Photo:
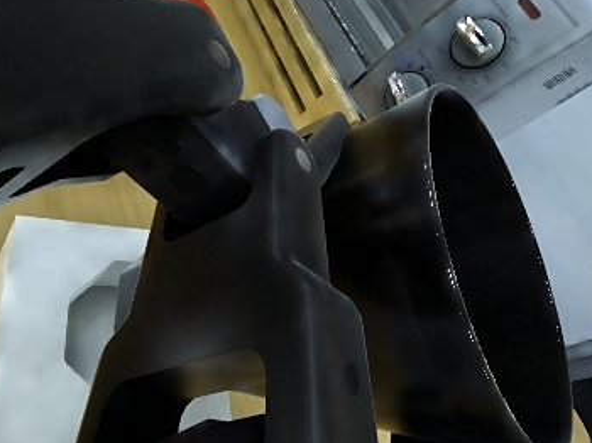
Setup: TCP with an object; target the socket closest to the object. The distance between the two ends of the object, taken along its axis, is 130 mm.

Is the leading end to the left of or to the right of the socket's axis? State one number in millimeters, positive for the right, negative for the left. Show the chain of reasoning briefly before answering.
Leading end at [173, 304], socket at [140, 324]
Gap along the axis ≈ 13.8 mm
Pushed straight in, it lands at [159, 314]
Its miss has a component of 16.2 px to the right
Scale that way ≈ 2.26 px/mm
Offset = 16.2 / 2.26 = 7.2 mm
Answer: 7.2

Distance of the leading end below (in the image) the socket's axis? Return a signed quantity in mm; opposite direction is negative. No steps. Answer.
-6.2

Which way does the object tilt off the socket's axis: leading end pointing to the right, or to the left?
Left

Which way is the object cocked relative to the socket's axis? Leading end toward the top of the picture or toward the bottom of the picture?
Up

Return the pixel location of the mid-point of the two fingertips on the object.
[378, 240]

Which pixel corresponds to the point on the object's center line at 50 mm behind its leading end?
[254, 290]

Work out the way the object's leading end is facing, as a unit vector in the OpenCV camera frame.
[-0.74, 0.29, 0.61]

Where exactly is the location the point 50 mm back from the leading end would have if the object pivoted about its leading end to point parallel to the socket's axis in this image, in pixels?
[237, 259]

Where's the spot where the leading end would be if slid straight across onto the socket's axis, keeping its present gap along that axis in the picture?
[153, 315]

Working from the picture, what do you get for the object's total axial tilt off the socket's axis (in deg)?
14 degrees
